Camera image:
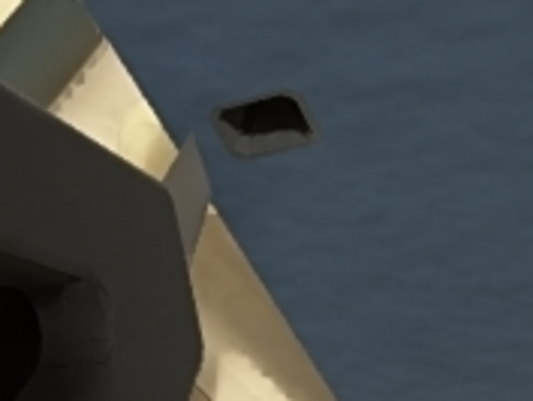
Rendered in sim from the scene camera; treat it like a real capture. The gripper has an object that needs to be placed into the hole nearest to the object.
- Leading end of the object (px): x=195, y=131
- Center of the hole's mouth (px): x=264, y=125
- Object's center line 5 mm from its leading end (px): x=184, y=171
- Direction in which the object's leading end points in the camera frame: [0.23, -0.76, 0.60]
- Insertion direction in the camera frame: [0.22, -0.69, 0.69]
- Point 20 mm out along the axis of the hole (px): x=229, y=293
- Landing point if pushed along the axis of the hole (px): x=197, y=124
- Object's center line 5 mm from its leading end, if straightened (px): x=184, y=167

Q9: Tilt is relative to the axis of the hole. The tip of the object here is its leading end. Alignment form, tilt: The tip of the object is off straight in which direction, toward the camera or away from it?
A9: The tip is off straight by 7° toward the camera.

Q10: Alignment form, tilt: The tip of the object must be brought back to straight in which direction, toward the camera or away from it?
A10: The tip must be brought back 7° away from the camera.

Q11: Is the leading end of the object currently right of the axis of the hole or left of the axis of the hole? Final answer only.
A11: Left

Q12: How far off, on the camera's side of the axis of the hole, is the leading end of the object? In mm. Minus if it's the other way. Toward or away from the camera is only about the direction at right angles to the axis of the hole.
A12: -1.9
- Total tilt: 7 degrees
